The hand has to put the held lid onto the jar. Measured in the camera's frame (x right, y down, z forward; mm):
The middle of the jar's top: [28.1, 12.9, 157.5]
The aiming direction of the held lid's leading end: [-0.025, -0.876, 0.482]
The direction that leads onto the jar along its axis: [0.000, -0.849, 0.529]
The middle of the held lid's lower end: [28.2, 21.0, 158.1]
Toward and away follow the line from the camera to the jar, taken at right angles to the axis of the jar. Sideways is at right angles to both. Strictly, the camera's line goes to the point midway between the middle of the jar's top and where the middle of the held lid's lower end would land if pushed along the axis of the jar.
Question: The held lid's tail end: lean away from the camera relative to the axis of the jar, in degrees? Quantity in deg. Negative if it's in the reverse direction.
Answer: 3
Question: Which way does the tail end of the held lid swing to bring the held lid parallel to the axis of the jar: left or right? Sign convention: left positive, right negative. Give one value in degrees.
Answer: 1
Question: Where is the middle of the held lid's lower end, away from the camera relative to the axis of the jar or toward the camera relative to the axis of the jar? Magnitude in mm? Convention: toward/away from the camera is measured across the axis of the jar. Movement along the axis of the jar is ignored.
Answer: Away, 5 mm
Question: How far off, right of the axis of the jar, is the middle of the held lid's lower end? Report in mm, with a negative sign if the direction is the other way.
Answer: -1
